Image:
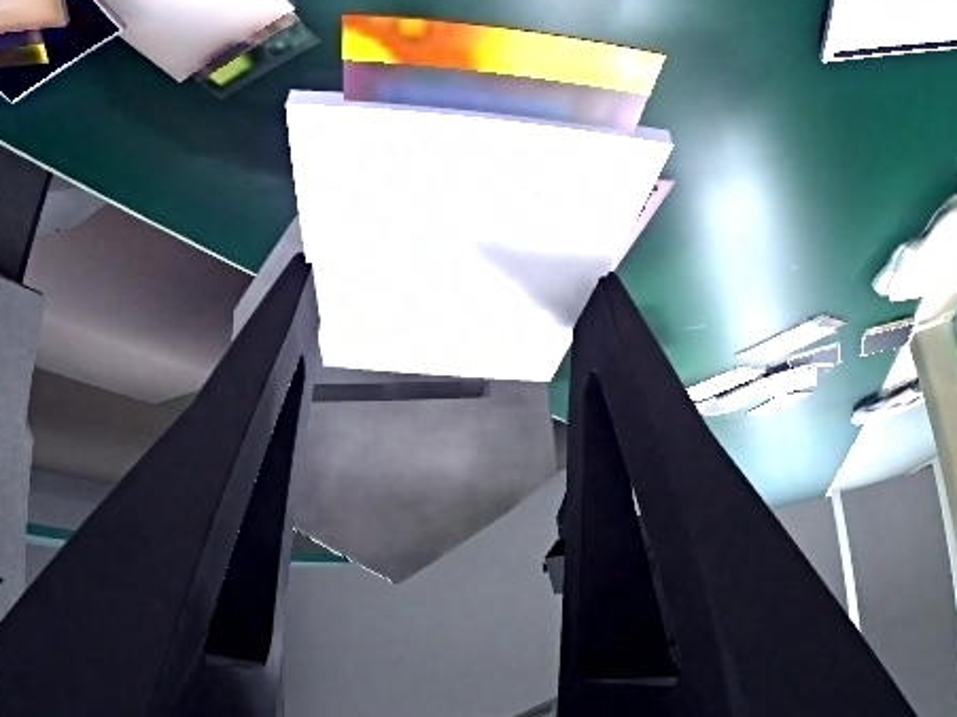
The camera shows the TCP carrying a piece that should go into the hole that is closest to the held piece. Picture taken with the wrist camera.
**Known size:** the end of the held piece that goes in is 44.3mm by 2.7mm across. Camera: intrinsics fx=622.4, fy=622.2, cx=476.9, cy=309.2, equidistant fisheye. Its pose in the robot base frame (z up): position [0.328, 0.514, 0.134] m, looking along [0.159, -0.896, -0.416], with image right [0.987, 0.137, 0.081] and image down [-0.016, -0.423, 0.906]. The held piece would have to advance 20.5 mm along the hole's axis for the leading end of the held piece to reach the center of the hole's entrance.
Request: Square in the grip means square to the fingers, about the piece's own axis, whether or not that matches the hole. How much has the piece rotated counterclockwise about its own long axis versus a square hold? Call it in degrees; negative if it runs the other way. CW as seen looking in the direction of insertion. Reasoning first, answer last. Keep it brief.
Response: Across its leading end, its midline runs from (326, 360) to (546, 376)
Square in the fingers, that would run from (327, 357) to (546, 378)
So it's rolled about 1° counterclockwise
Final answer: 1
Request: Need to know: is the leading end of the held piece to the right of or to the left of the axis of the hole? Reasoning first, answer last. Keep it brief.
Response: Leading end at (437, 369), hole at (389, 391)
Gap along the axis ≈ 20.5 mm
Pushed straight in, it lands at (430, 399)
Its miss has a component of 42.4 px right
Scale that way ≈ 4.47 px/mm
Offset = 42.4 / 4.47 = 9.5 mm
Final answer: right
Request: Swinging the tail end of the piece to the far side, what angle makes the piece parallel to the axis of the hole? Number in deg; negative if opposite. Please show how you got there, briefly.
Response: Leading end at (437, 369)
50 mm back along its center line: (473, 192)
If it were straight, that would be at (471, 229)
The difference has a component of 38.2 px to the far side
At about 6.62 px/mm, that's 38.2 / 6.62 = 5.8 mm
Its tail end leans asin(5.8 / 50) = 7° that way, so its leading end points to the near side
Final answer: -7
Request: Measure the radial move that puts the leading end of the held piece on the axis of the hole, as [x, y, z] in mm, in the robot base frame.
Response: [-9.3, 0.0, -2.1]
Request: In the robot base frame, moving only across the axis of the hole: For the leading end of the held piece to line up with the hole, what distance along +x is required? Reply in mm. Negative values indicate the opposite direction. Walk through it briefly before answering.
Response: Move right ≈ -9.5 mm, along [0.99, 0.00, 0.16]
Move to the far side ≈ 0.6 mm, along [0.16, 0.00, -0.99]
x: -9.5 × 0.99 + 0.6 × 0.16 = -9.3 mm
Final answer: -9.3
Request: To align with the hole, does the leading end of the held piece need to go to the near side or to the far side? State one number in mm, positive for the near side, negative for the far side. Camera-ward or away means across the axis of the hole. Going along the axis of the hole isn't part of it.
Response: -0.6
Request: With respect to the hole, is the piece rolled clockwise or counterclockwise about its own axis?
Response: clockwise
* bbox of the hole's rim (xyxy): [287, 379, 490, 402]
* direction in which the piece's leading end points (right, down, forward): [-0.14, 0.52, 0.84]
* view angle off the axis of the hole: 18 deg
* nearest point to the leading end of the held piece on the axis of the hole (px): (389, 359)
